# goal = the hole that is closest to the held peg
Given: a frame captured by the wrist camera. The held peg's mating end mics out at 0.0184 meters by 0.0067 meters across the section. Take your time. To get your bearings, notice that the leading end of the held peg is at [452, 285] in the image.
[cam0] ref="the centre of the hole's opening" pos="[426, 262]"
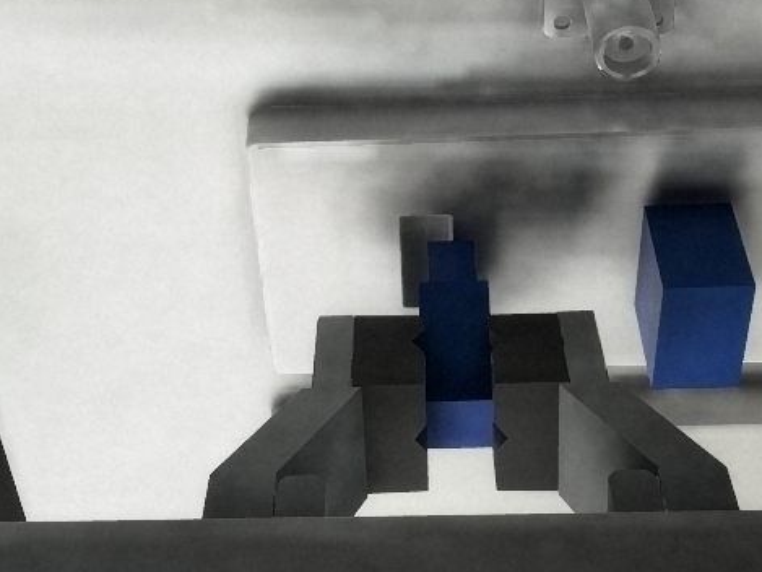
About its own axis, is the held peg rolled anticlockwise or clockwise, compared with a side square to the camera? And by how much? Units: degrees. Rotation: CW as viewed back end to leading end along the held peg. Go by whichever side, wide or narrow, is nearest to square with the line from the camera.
0 deg
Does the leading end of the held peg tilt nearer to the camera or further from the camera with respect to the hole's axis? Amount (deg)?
Further, 2 deg
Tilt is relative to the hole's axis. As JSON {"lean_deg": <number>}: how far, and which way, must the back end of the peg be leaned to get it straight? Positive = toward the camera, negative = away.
{"lean_deg": -2}
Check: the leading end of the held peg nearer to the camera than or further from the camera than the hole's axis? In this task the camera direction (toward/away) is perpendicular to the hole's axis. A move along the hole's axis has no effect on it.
Further
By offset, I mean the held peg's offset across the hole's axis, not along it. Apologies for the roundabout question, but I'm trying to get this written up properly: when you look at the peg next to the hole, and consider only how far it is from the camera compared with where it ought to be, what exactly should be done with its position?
Move it closer to the camera
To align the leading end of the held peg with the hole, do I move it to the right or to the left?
Left
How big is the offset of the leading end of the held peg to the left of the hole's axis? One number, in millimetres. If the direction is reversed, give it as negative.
-3.6
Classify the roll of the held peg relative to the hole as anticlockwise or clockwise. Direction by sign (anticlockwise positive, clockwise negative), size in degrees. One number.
1
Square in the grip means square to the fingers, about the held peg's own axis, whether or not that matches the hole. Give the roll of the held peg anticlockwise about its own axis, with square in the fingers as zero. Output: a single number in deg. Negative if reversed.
1
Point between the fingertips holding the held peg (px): [455, 346]
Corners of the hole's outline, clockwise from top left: [399, 216], [451, 214], [453, 306], [403, 308]
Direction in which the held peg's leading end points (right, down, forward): [0.02, -0.56, 0.82]
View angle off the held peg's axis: 46 deg
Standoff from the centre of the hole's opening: 1.3 mm
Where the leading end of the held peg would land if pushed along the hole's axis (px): [452, 278]
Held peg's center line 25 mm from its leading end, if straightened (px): [462, 427]
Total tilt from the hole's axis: 2 deg
